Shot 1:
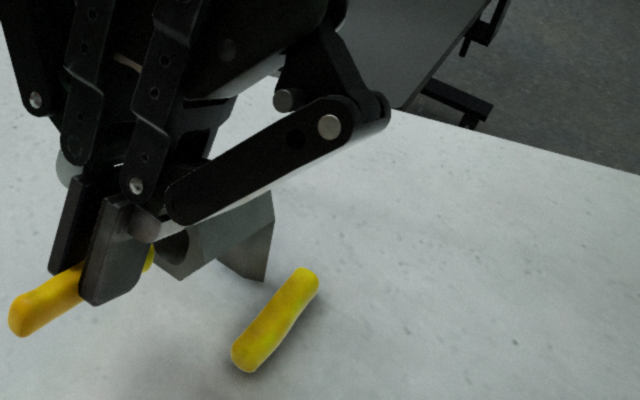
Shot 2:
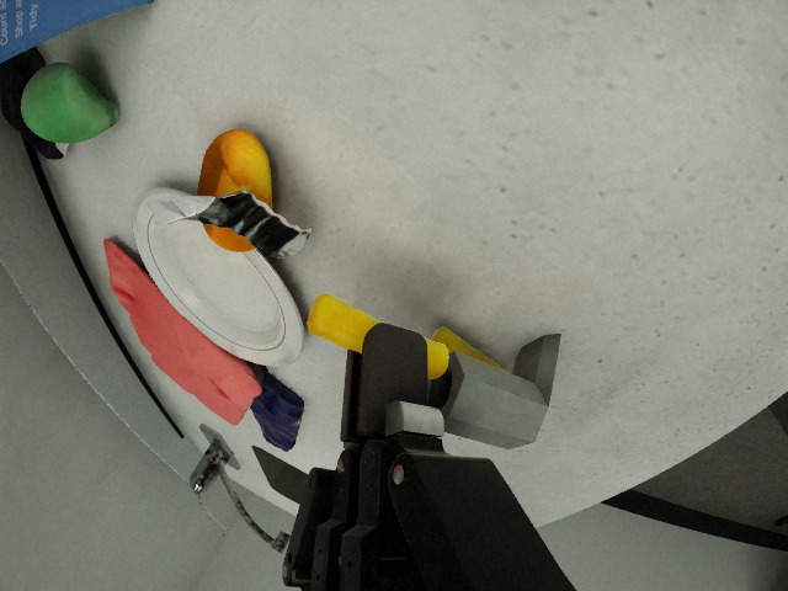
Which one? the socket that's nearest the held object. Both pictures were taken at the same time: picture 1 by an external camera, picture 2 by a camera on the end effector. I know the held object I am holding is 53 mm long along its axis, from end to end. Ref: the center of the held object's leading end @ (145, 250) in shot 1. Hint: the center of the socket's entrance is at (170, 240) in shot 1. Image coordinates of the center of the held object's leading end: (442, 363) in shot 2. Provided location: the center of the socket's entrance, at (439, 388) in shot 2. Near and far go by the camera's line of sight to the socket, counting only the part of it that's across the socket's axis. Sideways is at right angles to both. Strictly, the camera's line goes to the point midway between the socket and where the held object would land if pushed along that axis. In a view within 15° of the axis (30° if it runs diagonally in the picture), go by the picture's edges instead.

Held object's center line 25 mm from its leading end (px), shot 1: (90, 279)
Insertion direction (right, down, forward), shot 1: [0.47, -0.32, 0.82]
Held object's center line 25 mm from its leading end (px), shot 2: (385, 340)
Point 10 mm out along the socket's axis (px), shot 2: (418, 380)
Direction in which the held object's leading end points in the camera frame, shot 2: [0.85, 0.39, 0.34]
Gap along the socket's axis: 4 mm
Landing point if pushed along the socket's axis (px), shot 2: (450, 366)
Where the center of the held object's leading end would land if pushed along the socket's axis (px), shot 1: (153, 246)
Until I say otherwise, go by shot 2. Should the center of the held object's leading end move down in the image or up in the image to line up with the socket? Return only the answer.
Down
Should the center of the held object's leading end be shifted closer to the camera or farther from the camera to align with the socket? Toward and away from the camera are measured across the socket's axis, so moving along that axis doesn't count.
Farther
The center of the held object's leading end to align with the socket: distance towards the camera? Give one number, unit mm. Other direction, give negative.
-2
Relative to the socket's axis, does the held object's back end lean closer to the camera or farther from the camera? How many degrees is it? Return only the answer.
1 degree closer
